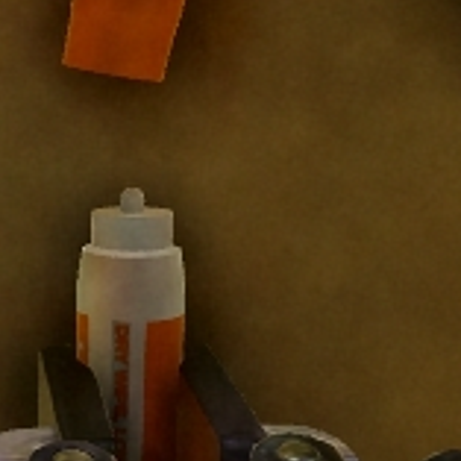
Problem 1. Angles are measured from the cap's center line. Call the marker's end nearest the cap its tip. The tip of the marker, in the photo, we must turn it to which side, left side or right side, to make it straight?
right
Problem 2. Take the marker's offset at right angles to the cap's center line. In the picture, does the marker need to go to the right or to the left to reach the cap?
It needs to go to the left.
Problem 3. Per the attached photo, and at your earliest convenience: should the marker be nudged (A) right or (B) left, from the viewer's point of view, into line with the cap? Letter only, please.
B
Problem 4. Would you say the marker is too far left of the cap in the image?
No
